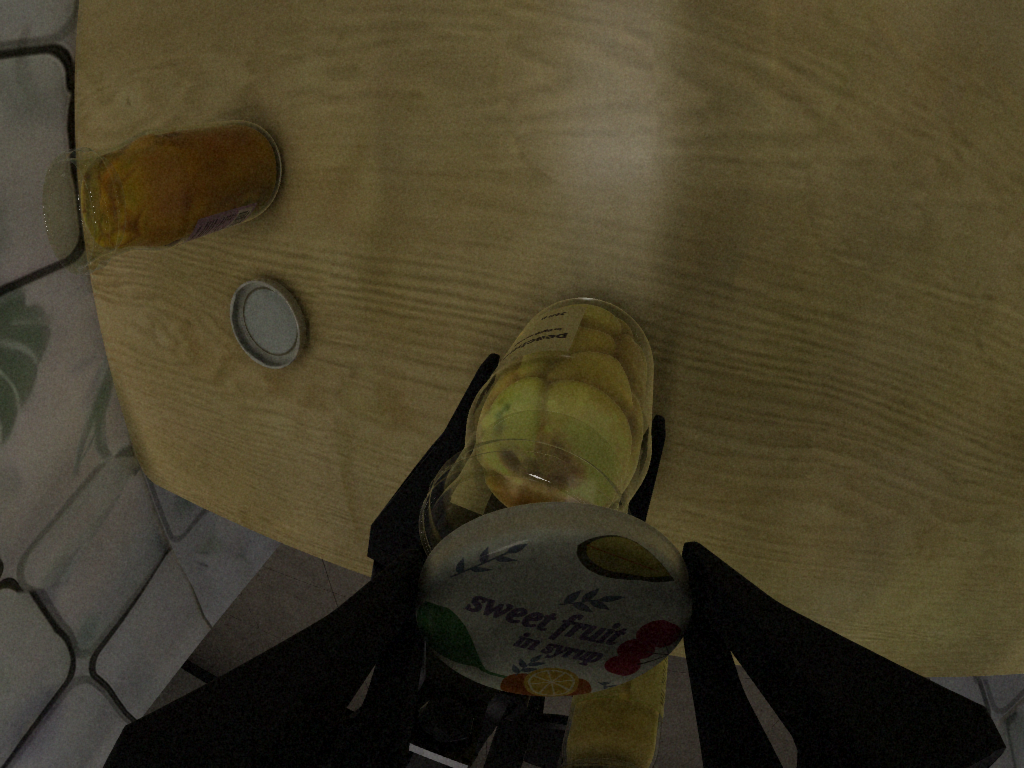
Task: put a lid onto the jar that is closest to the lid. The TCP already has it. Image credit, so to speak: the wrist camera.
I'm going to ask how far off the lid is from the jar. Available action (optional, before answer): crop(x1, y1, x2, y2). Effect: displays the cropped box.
crop(300, 208, 860, 768)
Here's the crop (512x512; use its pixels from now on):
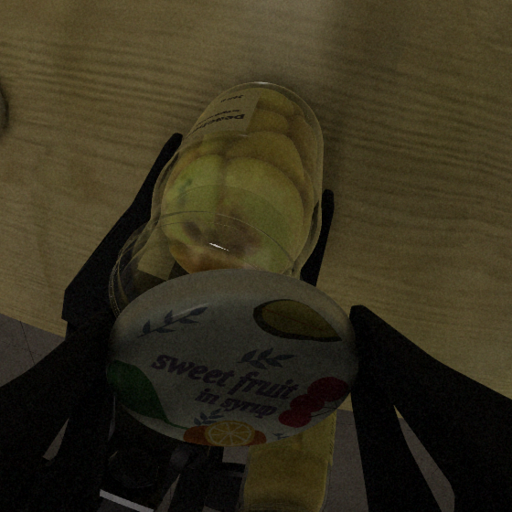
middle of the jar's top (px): (199, 318)
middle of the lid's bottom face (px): (232, 361)
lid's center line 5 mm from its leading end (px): (232, 377)
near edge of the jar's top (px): (218, 244)
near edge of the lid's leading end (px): (263, 268)
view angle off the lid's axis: 50°
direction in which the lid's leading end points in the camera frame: [0.05, -0.44, 0.90]
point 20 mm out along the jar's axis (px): (178, 374)
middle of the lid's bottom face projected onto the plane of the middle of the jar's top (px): (243, 317)
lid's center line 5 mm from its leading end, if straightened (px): (227, 376)
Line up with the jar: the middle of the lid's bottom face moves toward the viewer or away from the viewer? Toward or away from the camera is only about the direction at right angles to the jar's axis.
away
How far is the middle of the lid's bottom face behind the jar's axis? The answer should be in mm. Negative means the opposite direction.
-5.1
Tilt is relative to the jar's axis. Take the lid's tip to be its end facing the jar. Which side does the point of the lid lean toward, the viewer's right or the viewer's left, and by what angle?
The viewer's left, 11°
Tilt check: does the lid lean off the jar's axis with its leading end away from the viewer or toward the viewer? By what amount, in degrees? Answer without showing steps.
away, 3°
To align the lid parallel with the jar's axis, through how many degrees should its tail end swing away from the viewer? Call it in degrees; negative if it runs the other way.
3
